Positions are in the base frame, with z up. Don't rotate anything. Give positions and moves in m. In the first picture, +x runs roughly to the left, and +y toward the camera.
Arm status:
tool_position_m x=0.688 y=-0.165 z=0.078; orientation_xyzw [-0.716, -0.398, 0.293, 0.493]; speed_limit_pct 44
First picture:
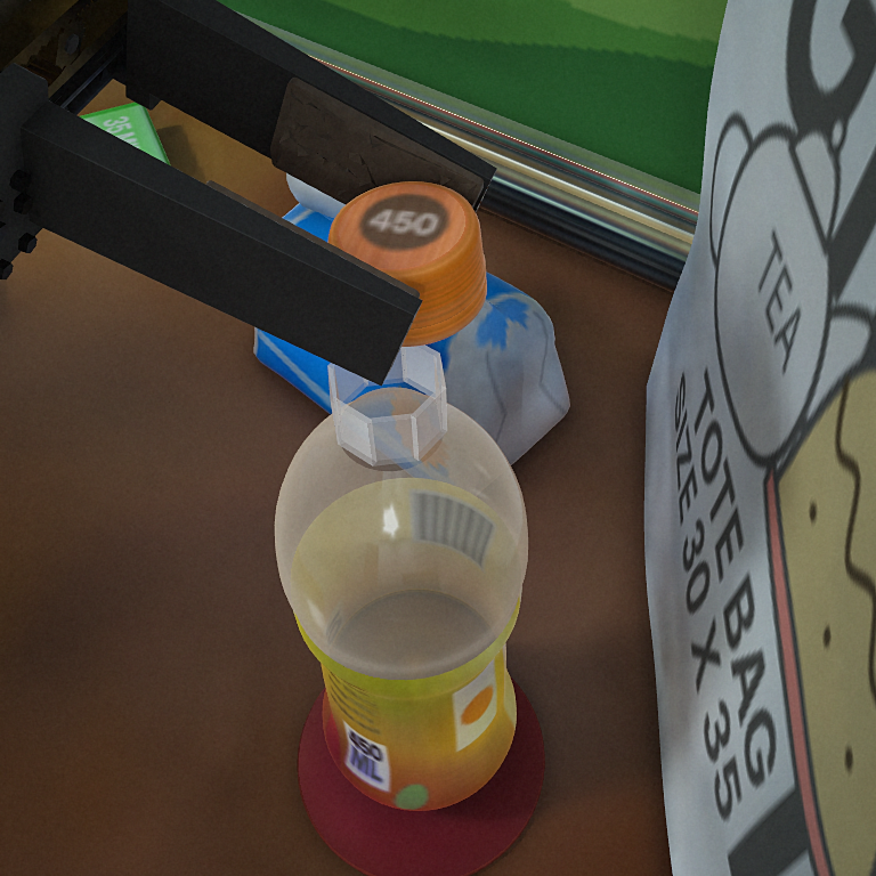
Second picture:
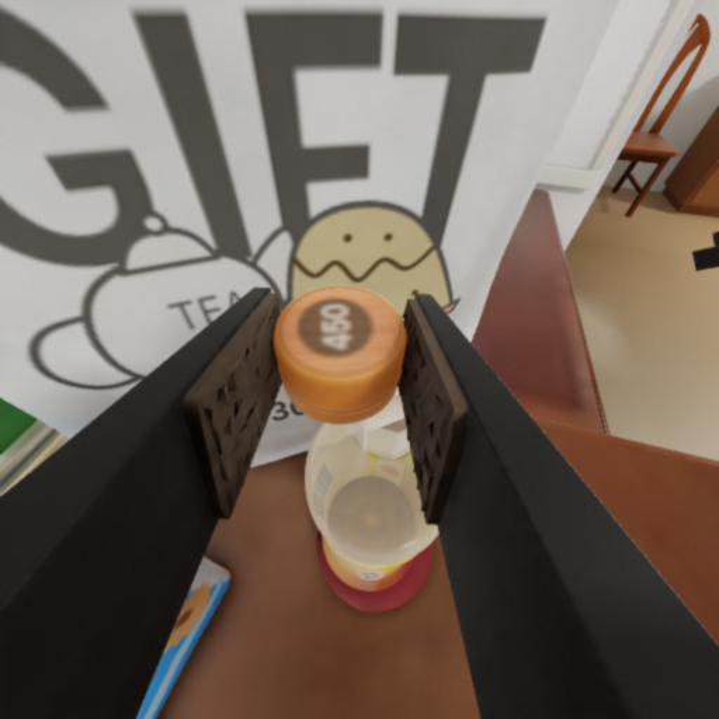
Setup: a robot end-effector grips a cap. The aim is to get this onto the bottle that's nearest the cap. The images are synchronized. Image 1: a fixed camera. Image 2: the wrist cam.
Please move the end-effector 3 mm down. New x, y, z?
x=0.688 y=-0.165 z=0.075
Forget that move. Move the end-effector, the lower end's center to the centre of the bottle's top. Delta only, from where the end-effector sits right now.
x=0.008 y=0.012 z=-0.011
